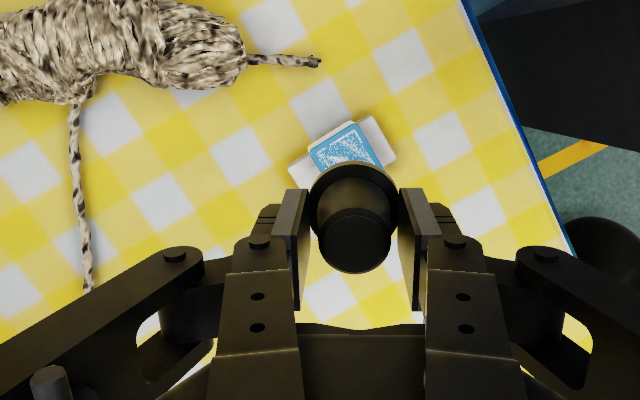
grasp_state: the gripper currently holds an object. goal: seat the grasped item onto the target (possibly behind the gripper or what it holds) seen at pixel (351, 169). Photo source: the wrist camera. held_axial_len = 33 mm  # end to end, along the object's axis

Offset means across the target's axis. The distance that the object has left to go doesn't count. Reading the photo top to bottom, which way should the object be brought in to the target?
Toward the bottom
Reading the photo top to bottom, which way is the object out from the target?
Toward the top
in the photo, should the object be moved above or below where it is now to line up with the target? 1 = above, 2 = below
2
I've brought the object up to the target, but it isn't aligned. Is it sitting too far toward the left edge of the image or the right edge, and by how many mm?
The left edge, 17.2 mm
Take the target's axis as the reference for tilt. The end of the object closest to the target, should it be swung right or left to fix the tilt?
It should be swung left.
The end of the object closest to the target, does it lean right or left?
It leans right.
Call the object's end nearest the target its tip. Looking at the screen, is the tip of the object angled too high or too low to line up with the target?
Too high
